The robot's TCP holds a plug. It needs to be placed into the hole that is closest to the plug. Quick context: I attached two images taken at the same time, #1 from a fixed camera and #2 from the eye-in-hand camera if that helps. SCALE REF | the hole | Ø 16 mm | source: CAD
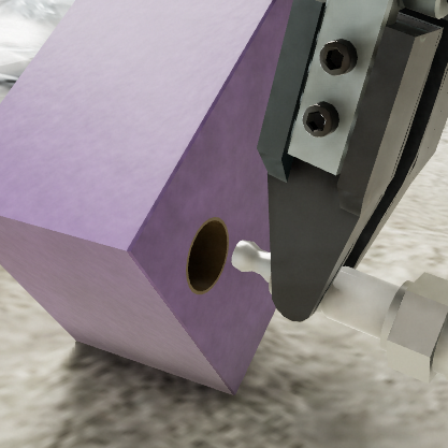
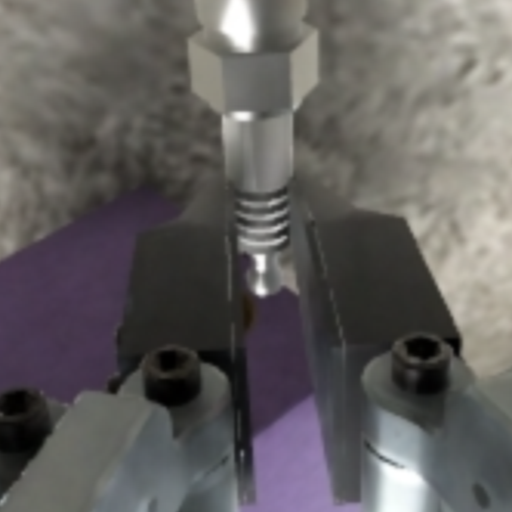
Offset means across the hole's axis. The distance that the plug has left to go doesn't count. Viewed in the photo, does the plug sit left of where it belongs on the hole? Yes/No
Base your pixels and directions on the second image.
No

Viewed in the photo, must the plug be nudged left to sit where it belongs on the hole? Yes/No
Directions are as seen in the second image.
Yes

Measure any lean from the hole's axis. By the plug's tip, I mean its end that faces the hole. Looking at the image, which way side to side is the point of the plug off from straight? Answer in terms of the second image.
Left

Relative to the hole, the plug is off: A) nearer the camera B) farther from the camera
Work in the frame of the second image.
A

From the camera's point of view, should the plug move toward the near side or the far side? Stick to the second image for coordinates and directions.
Toward the far side.

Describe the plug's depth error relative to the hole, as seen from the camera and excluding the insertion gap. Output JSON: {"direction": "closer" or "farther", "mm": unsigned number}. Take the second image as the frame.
{"direction": "closer", "mm": 8}

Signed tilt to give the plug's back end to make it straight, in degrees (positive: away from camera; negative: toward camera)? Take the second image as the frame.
-6.1°

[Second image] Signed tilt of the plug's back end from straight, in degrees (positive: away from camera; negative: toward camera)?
+6.1°

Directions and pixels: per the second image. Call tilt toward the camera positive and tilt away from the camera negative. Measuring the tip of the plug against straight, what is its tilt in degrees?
+6.1°
